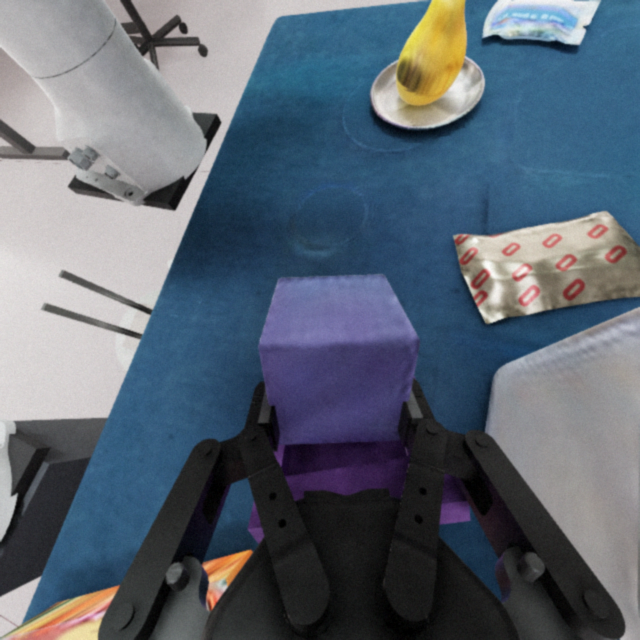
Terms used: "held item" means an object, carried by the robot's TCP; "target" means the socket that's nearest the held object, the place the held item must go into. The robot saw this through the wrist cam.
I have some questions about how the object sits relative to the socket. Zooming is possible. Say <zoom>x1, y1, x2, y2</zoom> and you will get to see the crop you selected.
<zoom>190, 230, 520, 560</zoom>
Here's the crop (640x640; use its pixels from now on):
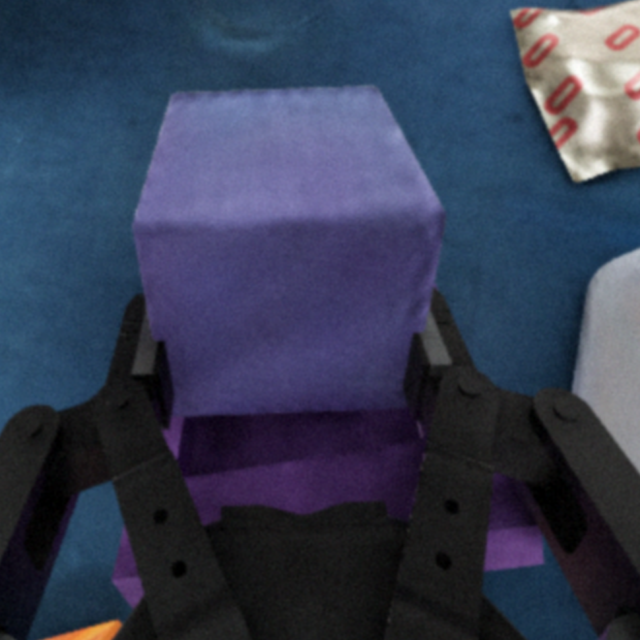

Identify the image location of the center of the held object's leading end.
(280, 319)

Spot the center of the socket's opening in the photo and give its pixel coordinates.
(289, 358)

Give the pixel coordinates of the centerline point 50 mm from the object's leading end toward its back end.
(279, 199)

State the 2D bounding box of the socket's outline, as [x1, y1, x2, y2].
[173, 269, 424, 479]

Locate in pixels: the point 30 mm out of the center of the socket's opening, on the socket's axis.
(266, 292)

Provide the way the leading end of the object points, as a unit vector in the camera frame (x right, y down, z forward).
[0.03, 0.85, 0.53]

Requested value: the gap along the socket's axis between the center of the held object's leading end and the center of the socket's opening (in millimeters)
13.5 mm

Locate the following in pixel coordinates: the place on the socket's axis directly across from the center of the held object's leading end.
(279, 330)

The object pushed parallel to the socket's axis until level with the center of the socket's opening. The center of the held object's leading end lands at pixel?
(289, 347)

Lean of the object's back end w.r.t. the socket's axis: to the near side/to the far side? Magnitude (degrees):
near side, 8°

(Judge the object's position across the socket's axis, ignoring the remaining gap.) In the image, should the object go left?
Yes

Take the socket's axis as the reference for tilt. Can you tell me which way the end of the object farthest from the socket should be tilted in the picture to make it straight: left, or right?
Left

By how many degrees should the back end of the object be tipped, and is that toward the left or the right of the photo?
13°, toward the left.

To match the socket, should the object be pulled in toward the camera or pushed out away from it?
Pulled in

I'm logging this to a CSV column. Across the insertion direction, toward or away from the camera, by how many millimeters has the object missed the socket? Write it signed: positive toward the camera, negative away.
-5.0

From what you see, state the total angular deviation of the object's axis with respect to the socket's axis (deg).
15°
